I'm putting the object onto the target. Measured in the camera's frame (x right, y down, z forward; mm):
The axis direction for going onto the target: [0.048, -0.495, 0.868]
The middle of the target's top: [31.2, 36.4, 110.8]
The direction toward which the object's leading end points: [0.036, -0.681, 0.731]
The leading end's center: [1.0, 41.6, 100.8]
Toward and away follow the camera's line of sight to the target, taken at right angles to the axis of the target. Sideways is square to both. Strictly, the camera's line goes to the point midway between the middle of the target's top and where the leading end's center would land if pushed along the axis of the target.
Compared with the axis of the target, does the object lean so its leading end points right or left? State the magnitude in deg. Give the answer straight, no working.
1° right

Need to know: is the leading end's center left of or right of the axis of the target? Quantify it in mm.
29 mm left

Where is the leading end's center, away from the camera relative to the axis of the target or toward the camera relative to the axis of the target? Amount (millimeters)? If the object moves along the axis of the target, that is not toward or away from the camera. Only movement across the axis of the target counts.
5 mm toward

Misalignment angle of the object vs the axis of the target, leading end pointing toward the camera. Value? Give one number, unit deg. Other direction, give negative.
+13
